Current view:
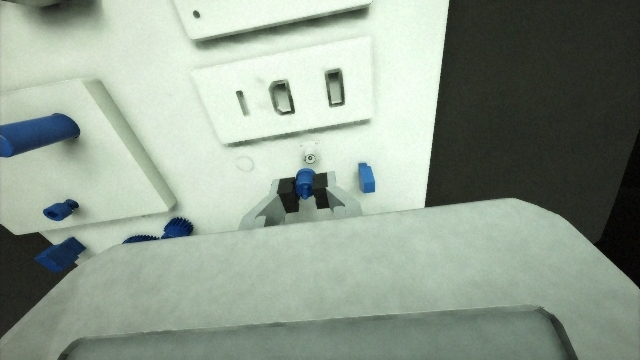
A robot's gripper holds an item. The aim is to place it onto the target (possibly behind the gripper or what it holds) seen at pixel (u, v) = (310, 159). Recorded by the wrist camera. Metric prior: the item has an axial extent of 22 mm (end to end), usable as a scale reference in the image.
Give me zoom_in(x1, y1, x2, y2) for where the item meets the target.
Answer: zoom_in(260, 110, 360, 210)
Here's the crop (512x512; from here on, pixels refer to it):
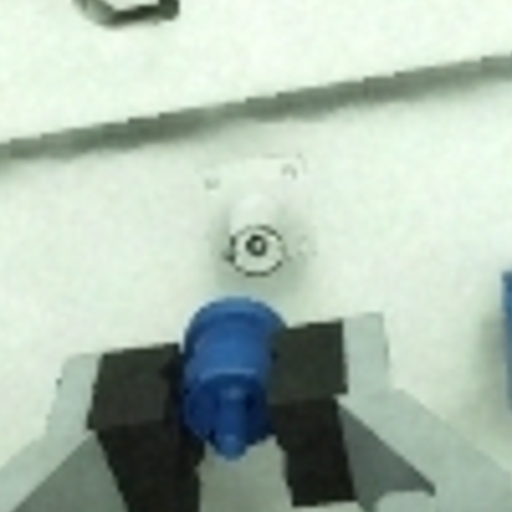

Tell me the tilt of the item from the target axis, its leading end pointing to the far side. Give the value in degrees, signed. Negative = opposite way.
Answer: -8

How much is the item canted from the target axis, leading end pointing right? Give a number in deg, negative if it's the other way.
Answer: 1

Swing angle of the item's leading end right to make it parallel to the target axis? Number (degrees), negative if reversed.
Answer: -1

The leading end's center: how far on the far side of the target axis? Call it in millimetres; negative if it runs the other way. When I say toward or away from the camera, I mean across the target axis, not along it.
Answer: 6.1
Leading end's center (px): (237, 338)
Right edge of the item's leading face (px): (291, 341)
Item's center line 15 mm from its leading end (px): (233, 410)
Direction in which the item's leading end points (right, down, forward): [-0.01, -0.62, 0.78]
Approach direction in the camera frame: [-0.03, -0.50, 0.87]
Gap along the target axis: 15.8 mm
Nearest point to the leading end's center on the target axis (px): (256, 299)
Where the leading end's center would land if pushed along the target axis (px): (240, 288)
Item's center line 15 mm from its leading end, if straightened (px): (234, 396)
